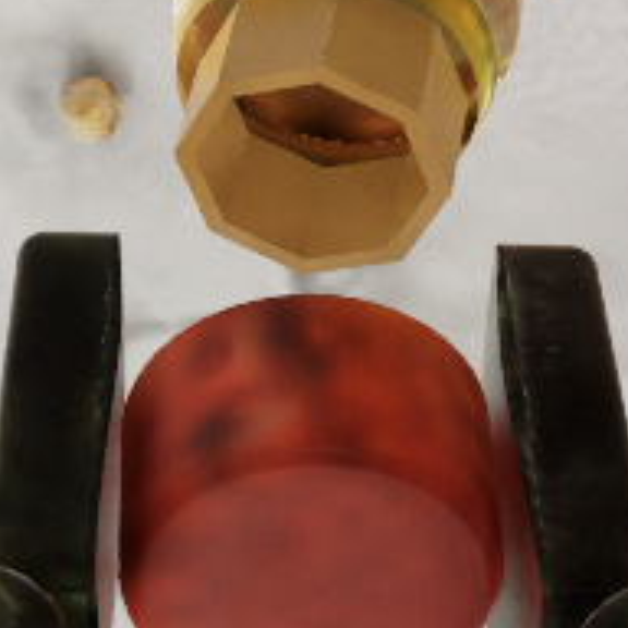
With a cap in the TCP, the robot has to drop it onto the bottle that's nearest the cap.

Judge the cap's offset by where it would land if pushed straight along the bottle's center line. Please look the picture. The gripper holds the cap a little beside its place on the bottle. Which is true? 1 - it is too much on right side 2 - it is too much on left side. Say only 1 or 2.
1
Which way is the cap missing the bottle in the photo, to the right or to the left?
It's missing it to the right.
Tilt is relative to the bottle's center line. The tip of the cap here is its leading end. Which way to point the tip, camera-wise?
Toward the camera.
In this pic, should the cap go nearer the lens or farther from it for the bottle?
Nearer
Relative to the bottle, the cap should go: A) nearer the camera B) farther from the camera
A
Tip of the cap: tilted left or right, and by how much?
Left by 11.4°
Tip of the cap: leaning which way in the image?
Left
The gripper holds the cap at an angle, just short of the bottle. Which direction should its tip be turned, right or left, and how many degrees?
Right, 11.4 degrees
